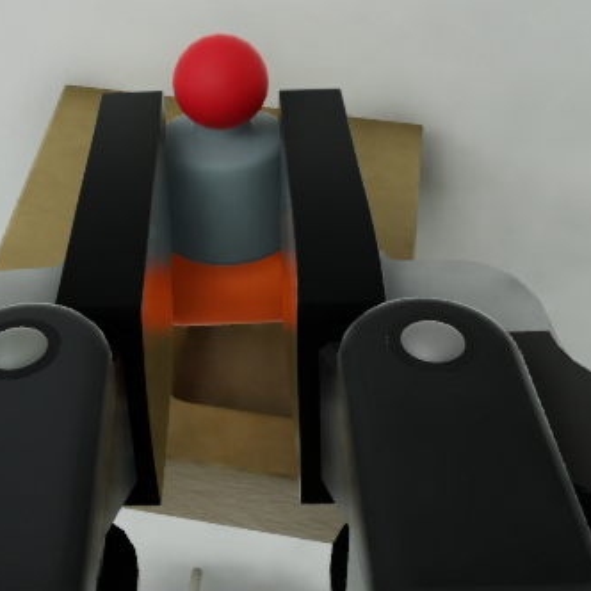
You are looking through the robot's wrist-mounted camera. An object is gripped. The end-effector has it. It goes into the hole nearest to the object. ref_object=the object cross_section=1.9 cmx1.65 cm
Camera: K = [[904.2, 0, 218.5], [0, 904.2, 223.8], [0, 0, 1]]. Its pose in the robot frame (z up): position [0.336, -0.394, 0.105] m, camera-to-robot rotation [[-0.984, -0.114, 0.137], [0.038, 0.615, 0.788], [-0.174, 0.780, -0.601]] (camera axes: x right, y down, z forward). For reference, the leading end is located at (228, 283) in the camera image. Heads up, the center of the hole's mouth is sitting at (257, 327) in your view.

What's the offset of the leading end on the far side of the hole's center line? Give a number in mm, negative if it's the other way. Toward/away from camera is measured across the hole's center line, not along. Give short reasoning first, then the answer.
Leading end at (228, 283), hole at (257, 327)
Gap along the axis ≈ 15.1 mm
Pushed straight in, it lands at (229, 347)
Its miss has a component of 20.0 px toward the camera
Scale that way ≈ 6.51 px/mm
Offset = 20.0 / 6.51 = 3.1 mm
=> -3.1
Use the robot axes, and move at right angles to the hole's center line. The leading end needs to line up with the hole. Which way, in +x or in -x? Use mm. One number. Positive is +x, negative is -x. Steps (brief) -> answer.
Move right ≈ 3.6 mm, along [-0.99, 0.02, -0.16]
Move away from the camera ≈ 3.1 mm, along [0.16, 0.00, -0.99]
x: 3.6 × -0.99 + 3.1 × 0.16 = -3.1 mm
=> -3.1
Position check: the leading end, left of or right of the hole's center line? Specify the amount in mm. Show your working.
Leading end at (228, 283), hole at (257, 327)
Gap along the axis ≈ 15.1 mm
Pushed straight in, it lands at (229, 347)
Its miss has a component of 27.4 px left
Scale that way ≈ 7.52 px/mm
Offset = 27.4 / 7.52 = 3.6 mm
=> 3.6 mm left
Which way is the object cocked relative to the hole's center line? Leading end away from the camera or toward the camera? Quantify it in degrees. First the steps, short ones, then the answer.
If it were straight, the object would be seen about 34° from end-on
It's seen about 53° from end-on
Its back end leans 53 - 34 = 19° away from the camera, so its leading end points toward the camera
=> 19° toward
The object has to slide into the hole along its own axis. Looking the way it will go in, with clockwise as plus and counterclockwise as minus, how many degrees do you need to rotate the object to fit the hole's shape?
+12°
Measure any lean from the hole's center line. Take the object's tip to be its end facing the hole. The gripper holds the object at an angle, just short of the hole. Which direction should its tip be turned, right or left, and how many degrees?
Left, 2 degrees
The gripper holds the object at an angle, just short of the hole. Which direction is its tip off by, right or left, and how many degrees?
Right, 2 degrees
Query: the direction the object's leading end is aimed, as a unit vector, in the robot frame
[-0.06, 0.95, 0.31]
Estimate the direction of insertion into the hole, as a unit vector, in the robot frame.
[0.02, 1.00, 0.00]
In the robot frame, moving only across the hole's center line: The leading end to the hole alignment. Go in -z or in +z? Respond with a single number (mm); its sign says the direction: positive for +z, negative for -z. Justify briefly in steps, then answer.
Move right ≈ 3.6 mm, along [-0.99, 0.02, -0.16]
Move away from the camera ≈ 3.1 mm, along [0.16, 0.00, -0.99]
z: 3.6 × -0.16 + 3.1 × -0.99 = -3.6 mm
=> -3.6
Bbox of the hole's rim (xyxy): [155, 243, 348, 425]
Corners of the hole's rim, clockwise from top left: (193, 243), (348, 263), (330, 425), (155, 397)
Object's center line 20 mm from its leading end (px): (221, 133)
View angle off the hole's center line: 31°
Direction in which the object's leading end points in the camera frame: [0.04, 0.83, 0.55]
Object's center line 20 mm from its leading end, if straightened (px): (225, 172)
